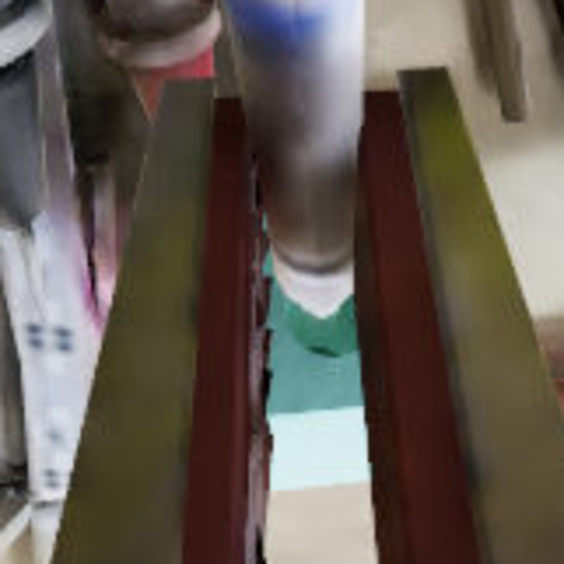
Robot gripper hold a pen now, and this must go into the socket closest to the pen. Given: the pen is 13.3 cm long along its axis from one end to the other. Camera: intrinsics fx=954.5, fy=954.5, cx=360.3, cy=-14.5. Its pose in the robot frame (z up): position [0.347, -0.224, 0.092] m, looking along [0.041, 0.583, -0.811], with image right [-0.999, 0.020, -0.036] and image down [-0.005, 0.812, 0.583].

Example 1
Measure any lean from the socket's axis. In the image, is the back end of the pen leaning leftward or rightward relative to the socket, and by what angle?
Leftward, 6°

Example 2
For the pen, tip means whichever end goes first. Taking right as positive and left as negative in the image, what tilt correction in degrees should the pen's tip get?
-6°

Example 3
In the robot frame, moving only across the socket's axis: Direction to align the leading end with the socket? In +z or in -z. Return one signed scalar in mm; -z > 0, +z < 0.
2

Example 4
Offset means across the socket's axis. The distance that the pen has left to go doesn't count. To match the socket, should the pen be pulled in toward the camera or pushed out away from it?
Pushed out

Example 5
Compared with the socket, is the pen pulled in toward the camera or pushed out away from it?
Pulled in

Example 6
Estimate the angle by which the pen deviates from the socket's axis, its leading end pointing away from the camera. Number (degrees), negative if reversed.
-1

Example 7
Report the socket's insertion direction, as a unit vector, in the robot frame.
[0.13, 0.94, -0.32]

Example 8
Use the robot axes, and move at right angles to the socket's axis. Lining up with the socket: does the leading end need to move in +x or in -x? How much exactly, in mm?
-x, 1 mm

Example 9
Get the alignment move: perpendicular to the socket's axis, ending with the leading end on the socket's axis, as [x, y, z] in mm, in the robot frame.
[-1.4, -0.4, -1.7]

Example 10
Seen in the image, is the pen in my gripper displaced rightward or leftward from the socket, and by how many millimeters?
Leftward, 1 mm

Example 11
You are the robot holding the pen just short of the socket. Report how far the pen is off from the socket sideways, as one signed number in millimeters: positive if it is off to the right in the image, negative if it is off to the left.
-1 mm

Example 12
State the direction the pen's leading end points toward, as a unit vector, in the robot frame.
[0.03, 0.95, -0.30]
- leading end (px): (322, 308)
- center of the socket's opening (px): (332, 309)
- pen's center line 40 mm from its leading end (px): (303, 94)
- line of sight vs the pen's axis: 18 deg
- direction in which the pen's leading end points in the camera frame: [0.00, 0.60, 0.80]
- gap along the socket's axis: 6 mm
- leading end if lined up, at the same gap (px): (337, 291)
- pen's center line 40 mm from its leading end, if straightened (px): (364, 113)
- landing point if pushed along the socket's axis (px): (318, 326)
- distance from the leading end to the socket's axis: 2 mm
